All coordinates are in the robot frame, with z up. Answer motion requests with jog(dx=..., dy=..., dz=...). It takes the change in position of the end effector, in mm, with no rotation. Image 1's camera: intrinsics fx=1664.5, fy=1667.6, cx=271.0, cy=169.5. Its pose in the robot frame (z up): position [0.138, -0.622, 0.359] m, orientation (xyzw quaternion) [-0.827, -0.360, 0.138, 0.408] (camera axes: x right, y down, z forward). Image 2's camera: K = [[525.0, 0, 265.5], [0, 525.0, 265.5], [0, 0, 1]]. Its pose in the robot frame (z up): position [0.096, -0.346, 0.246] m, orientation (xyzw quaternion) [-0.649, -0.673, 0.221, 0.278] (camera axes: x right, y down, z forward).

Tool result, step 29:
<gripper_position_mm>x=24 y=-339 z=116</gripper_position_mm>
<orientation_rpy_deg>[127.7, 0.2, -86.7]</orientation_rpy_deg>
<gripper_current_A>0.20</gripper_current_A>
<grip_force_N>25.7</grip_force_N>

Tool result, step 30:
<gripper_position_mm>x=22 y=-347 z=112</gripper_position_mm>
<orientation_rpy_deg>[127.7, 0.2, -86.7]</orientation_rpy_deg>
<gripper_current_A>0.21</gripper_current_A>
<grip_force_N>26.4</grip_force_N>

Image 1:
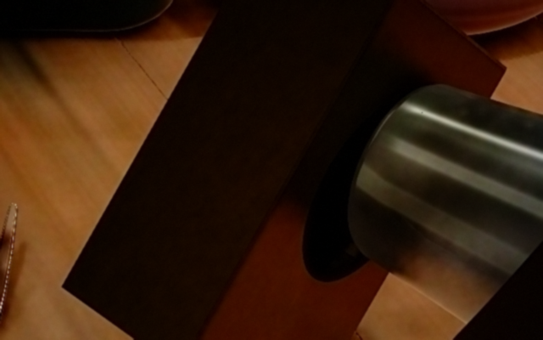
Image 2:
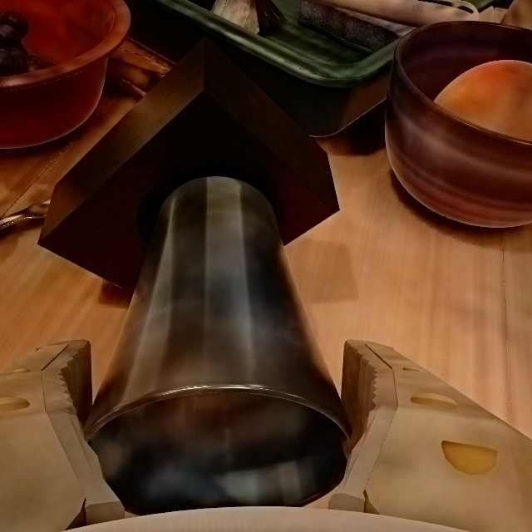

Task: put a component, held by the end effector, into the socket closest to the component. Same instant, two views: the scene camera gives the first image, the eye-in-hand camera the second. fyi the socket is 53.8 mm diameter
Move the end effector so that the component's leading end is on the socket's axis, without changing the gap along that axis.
jog(dx=0, dy=-7, dz=-5)
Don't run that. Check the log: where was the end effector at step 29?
x=24 y=-339 z=116
